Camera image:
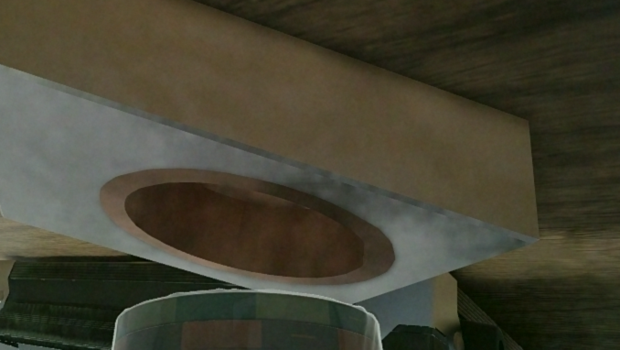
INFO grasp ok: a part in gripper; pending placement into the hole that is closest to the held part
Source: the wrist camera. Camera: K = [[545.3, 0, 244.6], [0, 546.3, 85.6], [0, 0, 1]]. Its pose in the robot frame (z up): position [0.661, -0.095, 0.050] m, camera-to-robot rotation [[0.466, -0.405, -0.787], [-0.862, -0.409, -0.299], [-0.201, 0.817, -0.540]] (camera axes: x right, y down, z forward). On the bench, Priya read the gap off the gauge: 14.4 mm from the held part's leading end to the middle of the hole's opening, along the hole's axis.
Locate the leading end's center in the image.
[247, 323]
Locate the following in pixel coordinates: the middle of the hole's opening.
[243, 237]
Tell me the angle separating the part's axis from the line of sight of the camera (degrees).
77 degrees
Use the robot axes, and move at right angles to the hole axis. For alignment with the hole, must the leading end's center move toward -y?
No
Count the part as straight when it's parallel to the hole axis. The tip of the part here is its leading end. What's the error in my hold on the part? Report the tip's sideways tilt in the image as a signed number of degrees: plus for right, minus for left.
-11°
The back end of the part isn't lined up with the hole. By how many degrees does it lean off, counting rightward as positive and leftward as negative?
+11°
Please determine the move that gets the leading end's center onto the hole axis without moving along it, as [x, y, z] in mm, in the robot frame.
[-4.3, 1.8, 0.0]
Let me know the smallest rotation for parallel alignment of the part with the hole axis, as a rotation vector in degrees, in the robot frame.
[-8, -8, 0]
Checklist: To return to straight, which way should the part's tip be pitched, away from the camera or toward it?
The tip should be pitched 4° toward the camera.
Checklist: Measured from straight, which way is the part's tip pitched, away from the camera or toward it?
The tip is pitched 4° away from the camera.
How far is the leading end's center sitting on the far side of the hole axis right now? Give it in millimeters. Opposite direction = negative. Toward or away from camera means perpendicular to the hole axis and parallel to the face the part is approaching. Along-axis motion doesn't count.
-3.1
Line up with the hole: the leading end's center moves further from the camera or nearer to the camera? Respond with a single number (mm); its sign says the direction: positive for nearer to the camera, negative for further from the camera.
-3.1
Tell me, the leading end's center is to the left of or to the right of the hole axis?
Right
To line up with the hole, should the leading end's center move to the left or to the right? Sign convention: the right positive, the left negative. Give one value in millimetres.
-3.4
